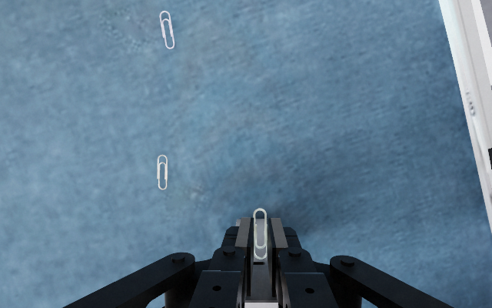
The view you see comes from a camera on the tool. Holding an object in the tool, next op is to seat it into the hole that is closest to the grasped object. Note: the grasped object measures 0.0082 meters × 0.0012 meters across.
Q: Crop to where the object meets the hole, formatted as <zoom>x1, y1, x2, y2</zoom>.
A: <zoom>200, 180, 300, 280</zoom>
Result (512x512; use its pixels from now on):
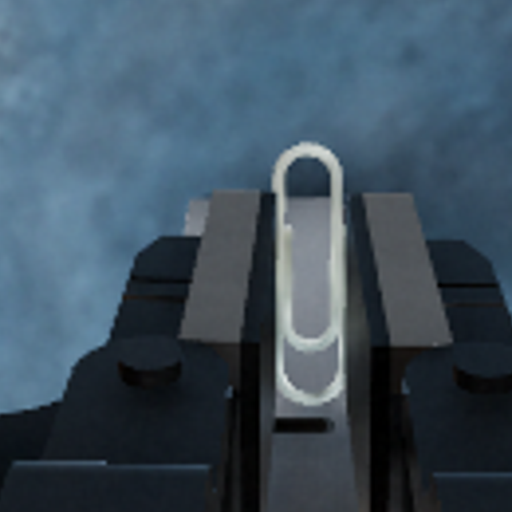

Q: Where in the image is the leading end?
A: (311, 403)

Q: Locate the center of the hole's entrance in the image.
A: (280, 425)

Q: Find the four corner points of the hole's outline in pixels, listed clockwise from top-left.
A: (233, 418), (326, 418), (328, 432), (232, 432)

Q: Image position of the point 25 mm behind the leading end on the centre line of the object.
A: (312, 177)

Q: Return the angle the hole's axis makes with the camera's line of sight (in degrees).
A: 63.6 deg

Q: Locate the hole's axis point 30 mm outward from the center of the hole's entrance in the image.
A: (277, 152)

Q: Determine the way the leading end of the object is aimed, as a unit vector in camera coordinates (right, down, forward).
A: [0.00, 0.99, 0.11]

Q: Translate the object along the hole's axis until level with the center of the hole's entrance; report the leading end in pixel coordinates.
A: (311, 425)

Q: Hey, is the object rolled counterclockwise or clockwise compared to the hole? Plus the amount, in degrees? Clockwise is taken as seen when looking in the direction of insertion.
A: counterclockwise, 4.4 deg

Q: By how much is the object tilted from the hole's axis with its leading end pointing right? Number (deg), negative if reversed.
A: -0.6
